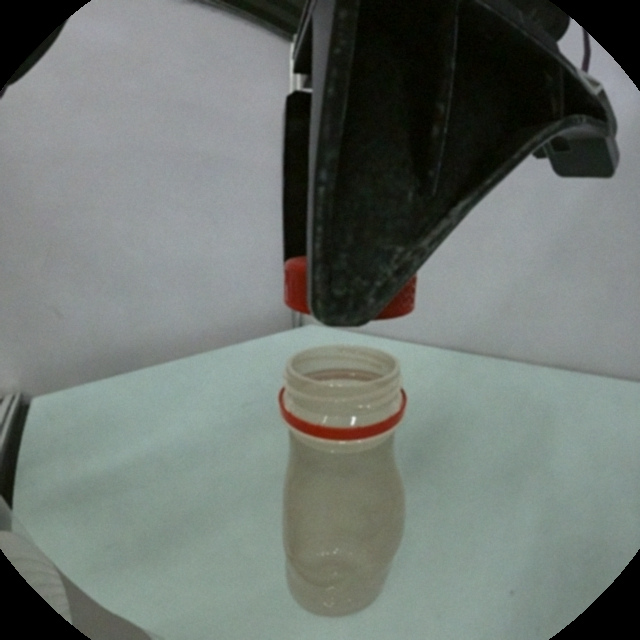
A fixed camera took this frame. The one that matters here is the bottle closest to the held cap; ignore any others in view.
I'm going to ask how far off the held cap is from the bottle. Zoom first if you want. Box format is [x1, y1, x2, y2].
[250, 240, 490, 480]
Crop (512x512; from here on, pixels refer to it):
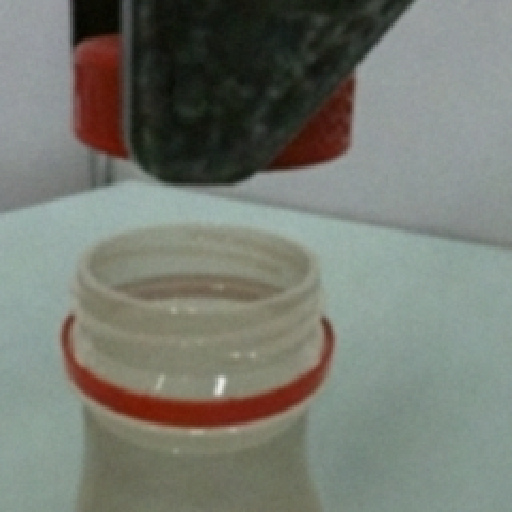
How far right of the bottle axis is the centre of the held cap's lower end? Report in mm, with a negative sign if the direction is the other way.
2
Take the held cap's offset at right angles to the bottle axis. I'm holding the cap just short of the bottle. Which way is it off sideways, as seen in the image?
Right.
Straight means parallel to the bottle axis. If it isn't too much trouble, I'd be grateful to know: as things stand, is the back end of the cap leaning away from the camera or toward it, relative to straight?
Toward
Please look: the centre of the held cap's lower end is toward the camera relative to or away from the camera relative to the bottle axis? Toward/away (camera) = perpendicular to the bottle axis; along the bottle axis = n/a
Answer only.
away
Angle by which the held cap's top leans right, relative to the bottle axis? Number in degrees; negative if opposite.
3
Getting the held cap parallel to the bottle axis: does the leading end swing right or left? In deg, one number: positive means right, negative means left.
3
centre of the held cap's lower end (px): x=212, y=127
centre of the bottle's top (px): x=199, y=257
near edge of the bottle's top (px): x=196, y=311
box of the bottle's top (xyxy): [77, 222, 320, 310]
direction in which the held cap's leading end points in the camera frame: [-0.02, 0.95, 0.32]
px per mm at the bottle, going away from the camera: 2.5
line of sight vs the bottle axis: 69 deg
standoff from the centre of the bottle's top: 17 mm
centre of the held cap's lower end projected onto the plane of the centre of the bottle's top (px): x=210, y=243
